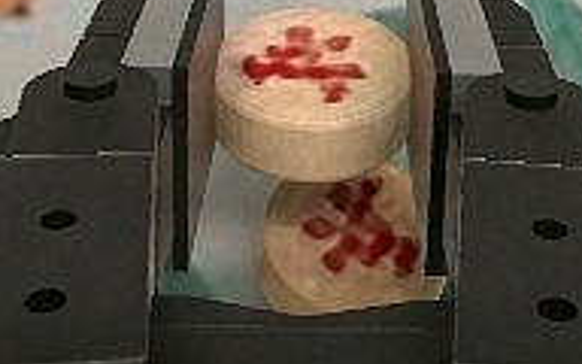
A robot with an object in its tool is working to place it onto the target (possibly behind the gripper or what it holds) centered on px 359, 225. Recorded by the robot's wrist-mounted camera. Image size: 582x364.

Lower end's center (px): (312, 122)
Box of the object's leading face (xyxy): [211, 64, 411, 188]
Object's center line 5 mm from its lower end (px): (313, 88)
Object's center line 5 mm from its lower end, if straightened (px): (317, 94)
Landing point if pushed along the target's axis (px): (297, 197)
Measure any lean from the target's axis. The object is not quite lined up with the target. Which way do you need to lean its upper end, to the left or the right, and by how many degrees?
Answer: To the right, 8.2°
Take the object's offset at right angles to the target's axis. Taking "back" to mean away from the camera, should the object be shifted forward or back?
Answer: forward
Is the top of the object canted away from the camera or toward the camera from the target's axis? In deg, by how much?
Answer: 9.8 degrees away
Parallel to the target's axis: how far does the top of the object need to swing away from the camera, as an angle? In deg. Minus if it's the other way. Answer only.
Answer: -9.8
